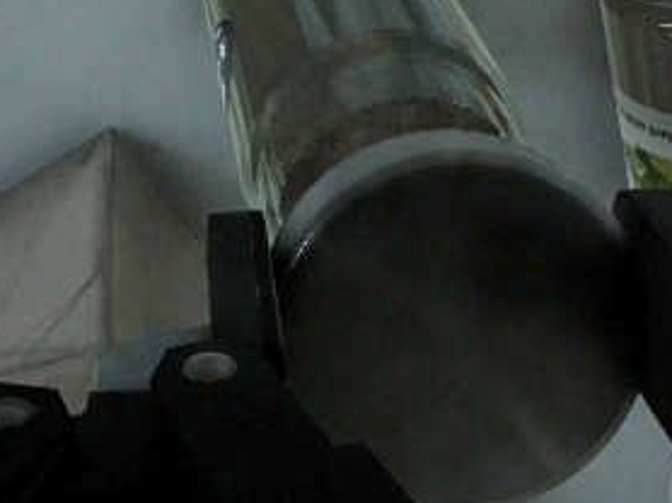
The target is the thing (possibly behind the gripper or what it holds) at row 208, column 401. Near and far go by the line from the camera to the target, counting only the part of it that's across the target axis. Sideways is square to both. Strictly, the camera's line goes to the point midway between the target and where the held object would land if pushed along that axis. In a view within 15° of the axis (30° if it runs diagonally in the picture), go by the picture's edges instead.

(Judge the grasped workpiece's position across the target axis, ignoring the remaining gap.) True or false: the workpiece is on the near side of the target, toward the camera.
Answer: True
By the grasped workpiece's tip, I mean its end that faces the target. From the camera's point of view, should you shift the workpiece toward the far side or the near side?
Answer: The far side
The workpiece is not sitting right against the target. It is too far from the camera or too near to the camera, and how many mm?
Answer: Too near to the camera, by 2.4 mm.
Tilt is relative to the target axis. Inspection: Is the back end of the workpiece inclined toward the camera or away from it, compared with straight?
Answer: The back end is inclined 18.6° toward the camera.
